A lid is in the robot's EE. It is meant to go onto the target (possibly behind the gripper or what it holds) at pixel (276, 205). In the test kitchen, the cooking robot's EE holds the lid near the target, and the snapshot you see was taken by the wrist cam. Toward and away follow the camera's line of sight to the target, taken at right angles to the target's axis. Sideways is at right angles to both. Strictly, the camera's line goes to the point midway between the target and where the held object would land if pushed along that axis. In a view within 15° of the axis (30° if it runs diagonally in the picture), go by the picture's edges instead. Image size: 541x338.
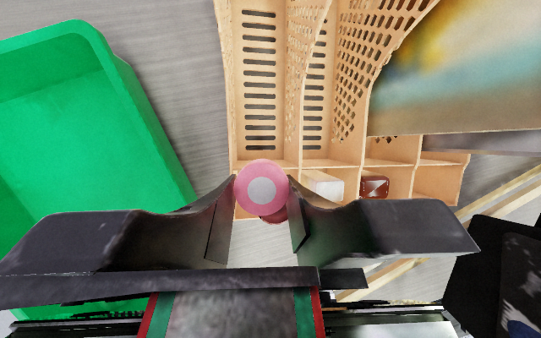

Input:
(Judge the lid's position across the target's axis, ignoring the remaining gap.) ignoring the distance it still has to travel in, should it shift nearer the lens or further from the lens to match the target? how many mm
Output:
further from the lens, 29.6 mm
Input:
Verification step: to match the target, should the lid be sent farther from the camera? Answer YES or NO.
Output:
YES
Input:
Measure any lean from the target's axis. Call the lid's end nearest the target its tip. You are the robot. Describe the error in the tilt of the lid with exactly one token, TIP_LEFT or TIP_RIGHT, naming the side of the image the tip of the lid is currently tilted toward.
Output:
TIP_RIGHT
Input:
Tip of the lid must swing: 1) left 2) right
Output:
1
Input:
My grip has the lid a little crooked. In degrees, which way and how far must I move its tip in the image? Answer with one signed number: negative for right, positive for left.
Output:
5.8°
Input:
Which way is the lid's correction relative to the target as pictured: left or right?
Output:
Right
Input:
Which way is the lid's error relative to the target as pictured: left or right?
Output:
Left
